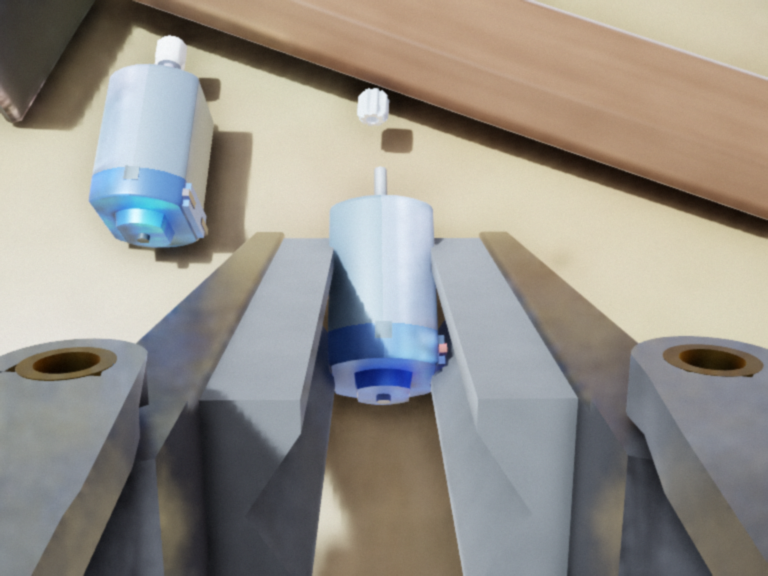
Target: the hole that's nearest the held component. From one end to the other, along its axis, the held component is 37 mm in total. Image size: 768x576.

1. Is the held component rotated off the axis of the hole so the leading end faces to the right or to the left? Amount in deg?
Left, 3.6°
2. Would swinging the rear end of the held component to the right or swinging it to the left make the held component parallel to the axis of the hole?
Left
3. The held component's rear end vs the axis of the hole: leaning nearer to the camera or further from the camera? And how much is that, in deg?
Nearer, 2.2°
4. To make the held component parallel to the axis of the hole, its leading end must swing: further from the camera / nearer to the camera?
Nearer
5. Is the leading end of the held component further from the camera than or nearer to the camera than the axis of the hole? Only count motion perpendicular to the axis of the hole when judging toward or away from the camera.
Nearer
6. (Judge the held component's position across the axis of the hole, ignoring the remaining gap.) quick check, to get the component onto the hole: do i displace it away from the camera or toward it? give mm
away from the camera, 9 mm
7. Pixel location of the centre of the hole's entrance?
(372,119)
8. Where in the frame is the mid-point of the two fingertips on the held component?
(382,305)
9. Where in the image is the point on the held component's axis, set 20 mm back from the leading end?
(382,288)
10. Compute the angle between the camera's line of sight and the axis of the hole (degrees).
57.3°
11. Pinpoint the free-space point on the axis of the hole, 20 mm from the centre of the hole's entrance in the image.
(365,226)
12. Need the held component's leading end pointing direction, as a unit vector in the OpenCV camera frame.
[-0.01, -0.92, 0.40]
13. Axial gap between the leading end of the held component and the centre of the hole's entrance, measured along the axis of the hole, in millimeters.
14 mm
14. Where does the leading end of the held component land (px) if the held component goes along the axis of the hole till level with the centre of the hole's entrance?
(385,90)
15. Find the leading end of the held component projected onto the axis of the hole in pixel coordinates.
(367,194)
